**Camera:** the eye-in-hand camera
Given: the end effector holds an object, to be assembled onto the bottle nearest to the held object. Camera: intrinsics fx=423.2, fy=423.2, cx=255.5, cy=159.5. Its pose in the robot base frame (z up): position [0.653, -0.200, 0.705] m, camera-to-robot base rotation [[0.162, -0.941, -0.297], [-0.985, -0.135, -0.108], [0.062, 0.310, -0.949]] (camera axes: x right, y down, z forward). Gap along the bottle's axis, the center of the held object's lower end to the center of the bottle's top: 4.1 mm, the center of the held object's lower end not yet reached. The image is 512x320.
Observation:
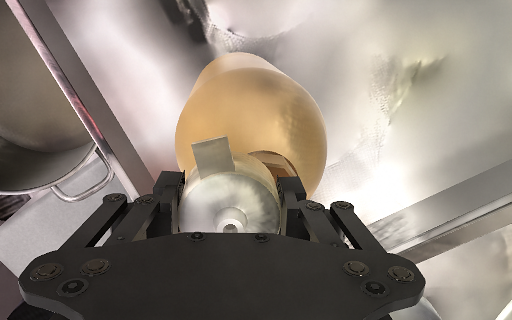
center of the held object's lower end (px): (230, 194)
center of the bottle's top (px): (265, 196)
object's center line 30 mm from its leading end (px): (230, 230)
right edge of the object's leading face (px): (276, 189)
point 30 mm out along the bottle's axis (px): (272, 230)
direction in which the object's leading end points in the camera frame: [-0.06, -0.33, 0.94]
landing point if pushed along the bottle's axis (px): (230, 190)
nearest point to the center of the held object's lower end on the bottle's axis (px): (266, 200)

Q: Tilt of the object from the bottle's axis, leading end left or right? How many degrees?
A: 0°

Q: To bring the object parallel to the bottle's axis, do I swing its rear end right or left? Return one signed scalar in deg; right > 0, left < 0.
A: 0

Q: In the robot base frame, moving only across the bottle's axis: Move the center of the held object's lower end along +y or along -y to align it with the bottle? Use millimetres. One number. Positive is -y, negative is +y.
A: 14.7

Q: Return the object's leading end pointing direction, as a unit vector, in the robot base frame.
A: [0.02, 0.00, -1.00]

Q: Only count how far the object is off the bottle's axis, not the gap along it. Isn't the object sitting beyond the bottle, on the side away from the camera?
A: No

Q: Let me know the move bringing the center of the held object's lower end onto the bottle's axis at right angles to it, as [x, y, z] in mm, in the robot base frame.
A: [-0.7, -14.7, 0.0]
